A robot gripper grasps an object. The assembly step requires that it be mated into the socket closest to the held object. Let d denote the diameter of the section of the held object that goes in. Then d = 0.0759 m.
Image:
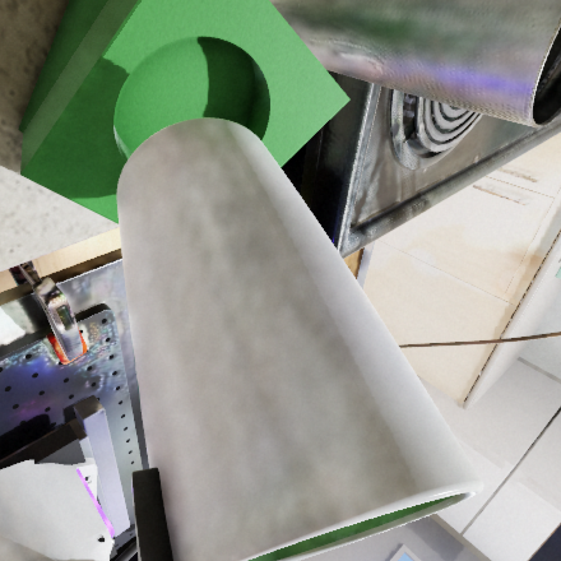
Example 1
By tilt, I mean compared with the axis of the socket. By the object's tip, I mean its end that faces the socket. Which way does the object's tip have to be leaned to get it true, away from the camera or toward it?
Away
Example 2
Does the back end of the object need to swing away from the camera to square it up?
No
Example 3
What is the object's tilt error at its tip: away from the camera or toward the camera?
The tip is off by 4° toward the camera.
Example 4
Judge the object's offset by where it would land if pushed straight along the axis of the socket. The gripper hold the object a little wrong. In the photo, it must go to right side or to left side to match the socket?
Right side
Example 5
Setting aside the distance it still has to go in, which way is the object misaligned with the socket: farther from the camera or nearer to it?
Farther
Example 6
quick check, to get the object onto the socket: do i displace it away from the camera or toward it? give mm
toward the camera, 7 mm
